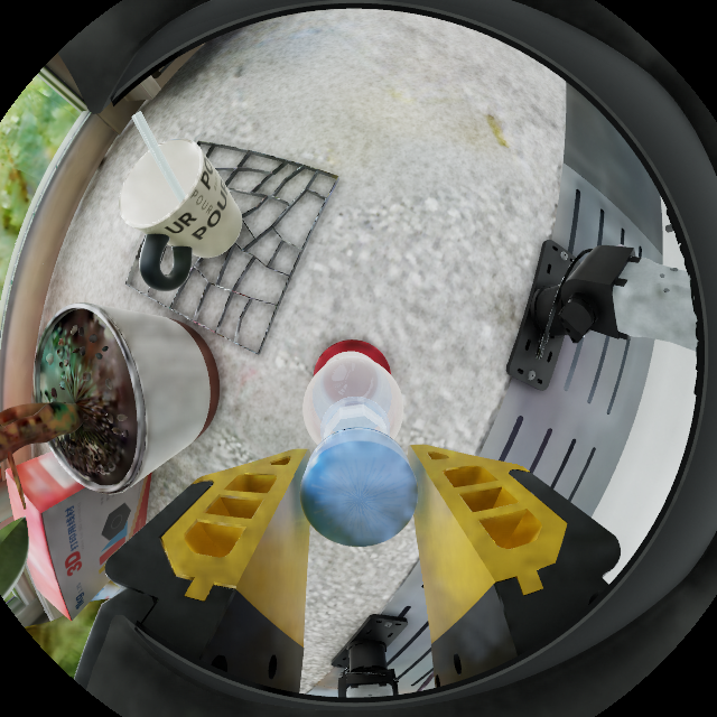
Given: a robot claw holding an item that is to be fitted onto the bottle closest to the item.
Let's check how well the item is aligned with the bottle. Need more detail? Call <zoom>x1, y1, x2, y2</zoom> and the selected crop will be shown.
<zoom>280, 380, 440, 540</zoom>
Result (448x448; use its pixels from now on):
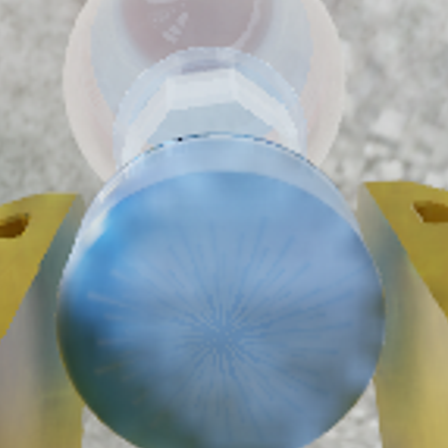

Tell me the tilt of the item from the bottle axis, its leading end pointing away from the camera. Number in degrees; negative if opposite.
6

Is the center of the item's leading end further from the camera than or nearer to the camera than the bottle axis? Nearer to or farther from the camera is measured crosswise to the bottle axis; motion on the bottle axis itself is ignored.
further

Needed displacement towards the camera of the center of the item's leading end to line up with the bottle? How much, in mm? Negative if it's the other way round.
1.8

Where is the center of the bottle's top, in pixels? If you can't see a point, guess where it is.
(214, 180)

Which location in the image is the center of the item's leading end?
(219, 269)

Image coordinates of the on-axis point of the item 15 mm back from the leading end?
(220, 320)

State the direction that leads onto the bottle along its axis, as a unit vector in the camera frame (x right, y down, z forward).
[-0.04, -0.05, 1.00]

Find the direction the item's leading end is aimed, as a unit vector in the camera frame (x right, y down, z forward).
[-0.01, 0.06, 1.00]

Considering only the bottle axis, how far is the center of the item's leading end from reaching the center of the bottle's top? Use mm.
25.7 mm

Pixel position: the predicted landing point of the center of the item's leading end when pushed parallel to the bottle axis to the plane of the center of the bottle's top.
(212, 192)

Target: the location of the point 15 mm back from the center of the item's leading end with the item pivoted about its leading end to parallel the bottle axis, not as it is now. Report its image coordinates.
(225, 334)

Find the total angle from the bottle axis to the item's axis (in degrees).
6°
